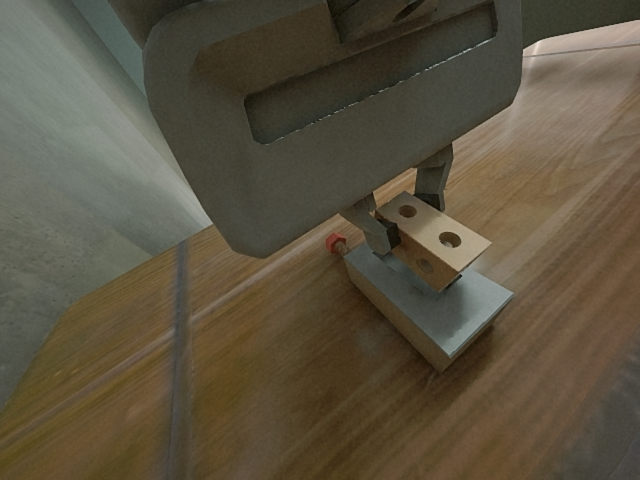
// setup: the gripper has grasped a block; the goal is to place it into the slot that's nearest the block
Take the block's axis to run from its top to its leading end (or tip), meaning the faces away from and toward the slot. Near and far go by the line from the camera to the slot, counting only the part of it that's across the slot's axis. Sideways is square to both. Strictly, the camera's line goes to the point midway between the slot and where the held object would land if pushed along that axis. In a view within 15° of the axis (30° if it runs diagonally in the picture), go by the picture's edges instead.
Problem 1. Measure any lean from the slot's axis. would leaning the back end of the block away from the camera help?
yes
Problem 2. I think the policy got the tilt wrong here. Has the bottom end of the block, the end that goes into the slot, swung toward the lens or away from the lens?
away
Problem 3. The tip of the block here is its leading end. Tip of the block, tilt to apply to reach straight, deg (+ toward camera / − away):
7°
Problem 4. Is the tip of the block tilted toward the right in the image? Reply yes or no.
no
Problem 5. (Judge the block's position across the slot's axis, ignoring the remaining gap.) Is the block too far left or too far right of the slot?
right
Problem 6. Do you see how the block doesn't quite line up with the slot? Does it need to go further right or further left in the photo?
It needs to go further left.
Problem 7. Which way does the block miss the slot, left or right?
right
